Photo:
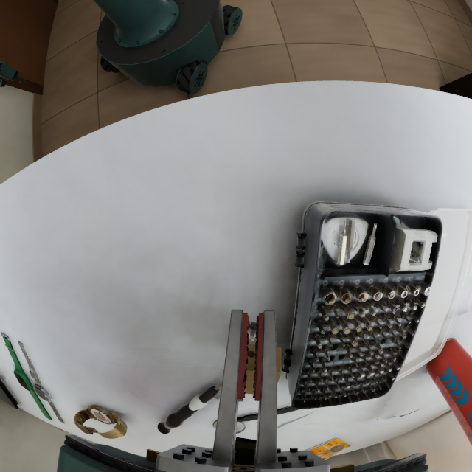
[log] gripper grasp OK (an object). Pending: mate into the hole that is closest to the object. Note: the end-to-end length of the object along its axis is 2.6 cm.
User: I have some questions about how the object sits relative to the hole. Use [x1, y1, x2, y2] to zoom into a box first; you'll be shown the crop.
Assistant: [200, 270, 300, 370]
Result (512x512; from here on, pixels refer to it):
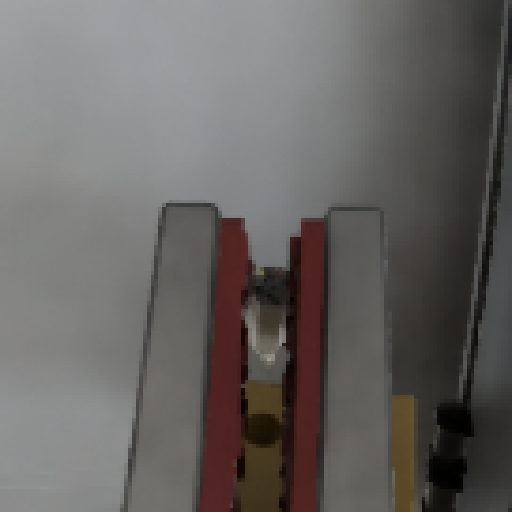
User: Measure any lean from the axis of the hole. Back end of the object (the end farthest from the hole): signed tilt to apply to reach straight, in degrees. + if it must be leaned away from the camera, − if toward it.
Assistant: 20.3°
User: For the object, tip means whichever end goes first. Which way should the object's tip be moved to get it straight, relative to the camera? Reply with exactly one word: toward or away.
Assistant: toward
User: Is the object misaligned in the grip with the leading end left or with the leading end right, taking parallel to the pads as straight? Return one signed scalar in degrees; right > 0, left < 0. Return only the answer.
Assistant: -1.4
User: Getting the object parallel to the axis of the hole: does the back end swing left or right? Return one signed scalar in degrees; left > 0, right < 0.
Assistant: -0.1
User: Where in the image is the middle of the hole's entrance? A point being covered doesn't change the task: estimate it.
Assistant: [262, 429]
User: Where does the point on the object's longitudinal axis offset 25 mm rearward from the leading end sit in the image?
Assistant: [271, 288]
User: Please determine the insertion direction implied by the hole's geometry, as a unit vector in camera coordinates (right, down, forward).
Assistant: [-0.02, 0.88, 0.47]
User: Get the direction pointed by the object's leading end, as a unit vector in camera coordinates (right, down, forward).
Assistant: [0.03, 0.67, 0.74]
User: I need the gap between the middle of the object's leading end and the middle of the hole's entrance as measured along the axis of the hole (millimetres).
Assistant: 15 mm
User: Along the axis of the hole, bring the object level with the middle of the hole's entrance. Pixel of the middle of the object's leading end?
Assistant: [256, 426]
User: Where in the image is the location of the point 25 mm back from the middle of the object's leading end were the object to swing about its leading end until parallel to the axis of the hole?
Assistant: [279, 214]
